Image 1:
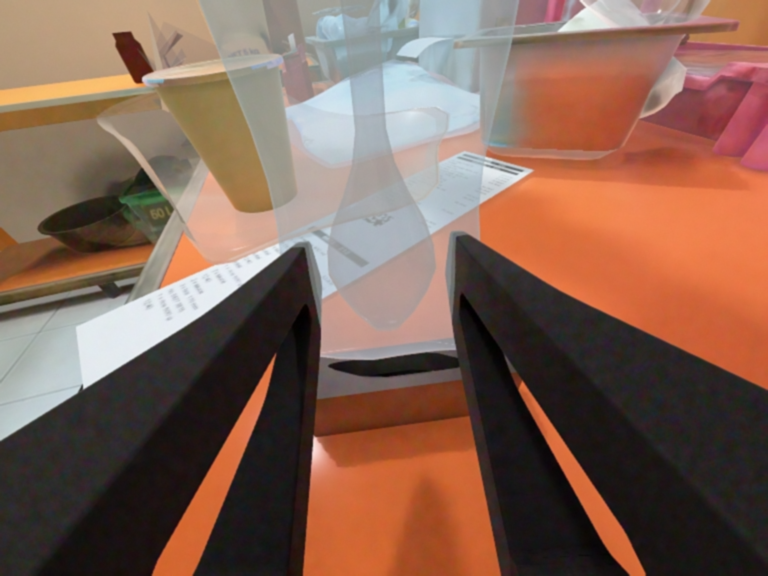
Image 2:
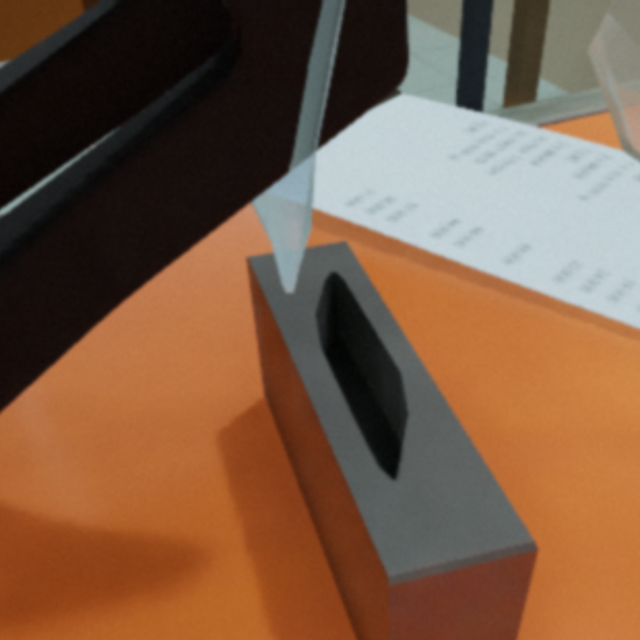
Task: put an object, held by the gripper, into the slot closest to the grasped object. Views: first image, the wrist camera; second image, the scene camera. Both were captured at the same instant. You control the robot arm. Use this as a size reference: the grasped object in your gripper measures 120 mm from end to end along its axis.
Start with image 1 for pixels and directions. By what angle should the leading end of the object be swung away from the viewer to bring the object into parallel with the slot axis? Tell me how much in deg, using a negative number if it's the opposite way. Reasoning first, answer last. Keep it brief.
If it were straight, the object would be seen about 35° from end-on
It's seen about 48° from end-on
Its tail end leans 48 - 35 = 13° away from the viewer, so its leading end points toward the viewer
So: +13
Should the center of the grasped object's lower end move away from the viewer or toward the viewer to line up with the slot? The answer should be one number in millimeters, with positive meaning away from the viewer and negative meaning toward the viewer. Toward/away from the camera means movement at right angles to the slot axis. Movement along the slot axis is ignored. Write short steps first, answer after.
Image 1: leading end at x=389, y=353, slot at x=400, y=363
Image 2: leading end at x=262, y=197, slot at x=360, y=360
Let g be the gap along the axis, d the offset away from image 1's camera, and s the offset to the right in image 1
s ≈ -3.1 mm
In image 1 it looks 3.0 mm out along the axis: 0.55 g + 0.83 d + 0.02 s = 3.0
In image 2 it looks 18.8 mm out along the axis: 0.84 g + 0.13 d - 0.53 s = 18.8
Solving: g = 22.1 mm, d = -11.0 mm
So: +11.0
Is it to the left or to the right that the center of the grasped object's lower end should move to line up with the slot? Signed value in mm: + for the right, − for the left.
+3.1
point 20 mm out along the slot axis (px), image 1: x=397, y=326
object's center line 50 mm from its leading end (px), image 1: x=372, y=154
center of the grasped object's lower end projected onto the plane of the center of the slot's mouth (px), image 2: x=280, y=360
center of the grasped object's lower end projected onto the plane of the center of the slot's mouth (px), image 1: x=393, y=393
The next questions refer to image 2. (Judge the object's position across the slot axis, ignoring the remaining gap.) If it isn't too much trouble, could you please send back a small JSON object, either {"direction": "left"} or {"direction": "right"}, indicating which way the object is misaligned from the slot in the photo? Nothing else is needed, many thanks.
{"direction": "left"}
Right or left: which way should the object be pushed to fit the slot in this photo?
It should be pushed to the right.
